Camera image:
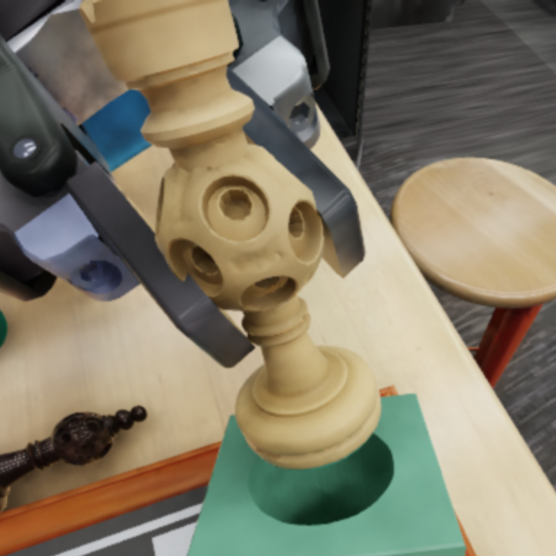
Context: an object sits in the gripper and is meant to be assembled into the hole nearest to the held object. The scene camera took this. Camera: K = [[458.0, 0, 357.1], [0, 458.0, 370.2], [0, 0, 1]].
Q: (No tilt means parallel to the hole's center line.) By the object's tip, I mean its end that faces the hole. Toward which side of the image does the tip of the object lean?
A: Right
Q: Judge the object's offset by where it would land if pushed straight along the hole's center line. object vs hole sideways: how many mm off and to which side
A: 1 mm, right
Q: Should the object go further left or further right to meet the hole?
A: left
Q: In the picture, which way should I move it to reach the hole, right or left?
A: left
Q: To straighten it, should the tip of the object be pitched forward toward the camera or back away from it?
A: The tip should be pitched forward toward the camera.
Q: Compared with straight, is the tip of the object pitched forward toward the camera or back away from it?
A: The tip is pitched back away from the camera.
